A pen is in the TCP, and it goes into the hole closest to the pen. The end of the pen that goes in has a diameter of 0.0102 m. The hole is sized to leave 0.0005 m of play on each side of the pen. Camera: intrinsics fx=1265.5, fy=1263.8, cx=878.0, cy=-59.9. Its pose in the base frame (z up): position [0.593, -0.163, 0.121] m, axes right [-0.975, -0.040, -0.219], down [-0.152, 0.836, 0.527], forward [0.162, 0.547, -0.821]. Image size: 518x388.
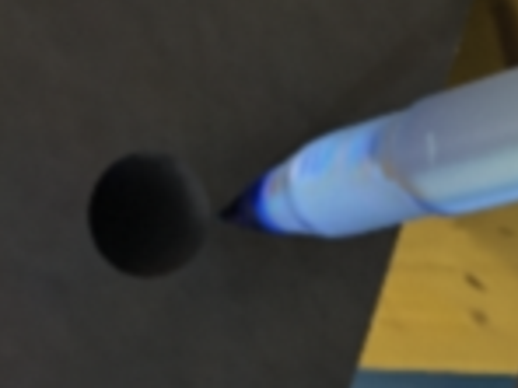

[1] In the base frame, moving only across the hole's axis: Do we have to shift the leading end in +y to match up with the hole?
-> No
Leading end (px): [219, 217]
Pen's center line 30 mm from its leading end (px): [456, 151]
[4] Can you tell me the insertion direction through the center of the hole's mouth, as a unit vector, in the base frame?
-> [0.88, 0.48, 0.00]
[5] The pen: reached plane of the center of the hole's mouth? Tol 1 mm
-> Yes
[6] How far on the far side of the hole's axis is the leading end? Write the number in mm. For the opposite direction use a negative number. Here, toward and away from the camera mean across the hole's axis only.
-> +5.8
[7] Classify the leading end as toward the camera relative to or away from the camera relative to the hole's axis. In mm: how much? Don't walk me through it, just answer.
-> Away, 5.8 mm
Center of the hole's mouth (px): [151, 213]
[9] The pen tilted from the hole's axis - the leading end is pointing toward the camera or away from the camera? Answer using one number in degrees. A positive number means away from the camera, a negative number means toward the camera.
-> +1
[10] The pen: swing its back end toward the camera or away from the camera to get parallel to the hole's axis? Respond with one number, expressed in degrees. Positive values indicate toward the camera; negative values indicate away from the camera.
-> -1
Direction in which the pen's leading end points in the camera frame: [-0.87, 0.27, 0.42]
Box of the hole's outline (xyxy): [88, 151, 209, 278]
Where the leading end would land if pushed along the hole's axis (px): [215, 219]
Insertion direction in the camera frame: [-0.87, 0.27, 0.41]
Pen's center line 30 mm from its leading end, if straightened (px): [460, 152]
